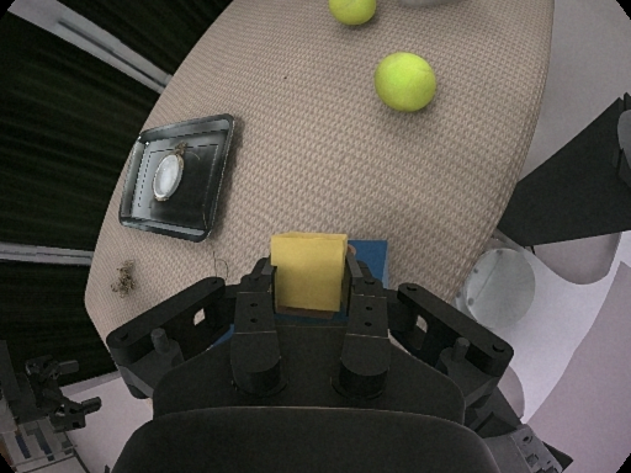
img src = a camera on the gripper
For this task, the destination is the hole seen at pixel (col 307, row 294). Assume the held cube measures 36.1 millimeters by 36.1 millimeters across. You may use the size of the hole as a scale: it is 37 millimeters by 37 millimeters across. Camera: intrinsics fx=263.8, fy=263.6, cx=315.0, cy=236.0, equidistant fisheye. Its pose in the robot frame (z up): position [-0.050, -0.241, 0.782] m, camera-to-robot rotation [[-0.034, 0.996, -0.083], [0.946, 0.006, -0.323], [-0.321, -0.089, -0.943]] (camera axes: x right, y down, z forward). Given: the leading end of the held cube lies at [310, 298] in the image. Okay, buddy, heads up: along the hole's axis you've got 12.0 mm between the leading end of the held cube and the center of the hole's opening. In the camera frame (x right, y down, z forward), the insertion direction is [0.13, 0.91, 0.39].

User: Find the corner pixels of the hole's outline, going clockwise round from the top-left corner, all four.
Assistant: [292, 277], [341, 280], [327, 314], [271, 308]

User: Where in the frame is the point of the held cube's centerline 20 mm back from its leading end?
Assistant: [312, 264]

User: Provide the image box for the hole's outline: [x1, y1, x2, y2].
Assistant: [271, 277, 341, 314]

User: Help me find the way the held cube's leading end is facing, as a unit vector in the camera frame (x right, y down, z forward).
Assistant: [-0.04, 1.00, 0.08]

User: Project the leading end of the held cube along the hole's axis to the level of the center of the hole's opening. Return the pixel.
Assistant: [313, 314]

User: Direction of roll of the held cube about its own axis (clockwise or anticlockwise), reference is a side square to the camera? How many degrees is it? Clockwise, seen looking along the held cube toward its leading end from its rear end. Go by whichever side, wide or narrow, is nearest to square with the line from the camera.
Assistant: 10 deg clockwise

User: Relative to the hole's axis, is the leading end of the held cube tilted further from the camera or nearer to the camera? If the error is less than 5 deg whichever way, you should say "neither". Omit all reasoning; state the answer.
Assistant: nearer

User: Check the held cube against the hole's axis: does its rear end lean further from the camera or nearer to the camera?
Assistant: further

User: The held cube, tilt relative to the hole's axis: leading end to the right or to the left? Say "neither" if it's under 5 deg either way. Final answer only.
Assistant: left

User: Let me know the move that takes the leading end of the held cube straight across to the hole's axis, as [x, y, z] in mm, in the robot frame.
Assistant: [-9.4, -10.3, -16.7]

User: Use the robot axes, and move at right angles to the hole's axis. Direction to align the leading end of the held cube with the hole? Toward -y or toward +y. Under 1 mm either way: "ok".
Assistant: -y

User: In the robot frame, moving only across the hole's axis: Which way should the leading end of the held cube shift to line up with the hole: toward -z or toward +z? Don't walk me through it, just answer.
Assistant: -z

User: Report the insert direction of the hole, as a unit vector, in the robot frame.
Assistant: [0.87, 0.00, -0.49]

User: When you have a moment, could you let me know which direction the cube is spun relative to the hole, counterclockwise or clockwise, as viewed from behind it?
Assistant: Counterclockwise

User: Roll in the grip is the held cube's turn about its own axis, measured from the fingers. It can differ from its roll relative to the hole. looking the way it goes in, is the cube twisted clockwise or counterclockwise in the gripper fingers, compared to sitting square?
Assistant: clockwise

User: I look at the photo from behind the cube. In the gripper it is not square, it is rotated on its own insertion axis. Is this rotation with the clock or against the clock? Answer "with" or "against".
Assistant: with

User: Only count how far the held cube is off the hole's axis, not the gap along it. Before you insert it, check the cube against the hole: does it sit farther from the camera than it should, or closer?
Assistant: Closer

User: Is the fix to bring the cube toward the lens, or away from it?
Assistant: Away from the lens, 22 mm.
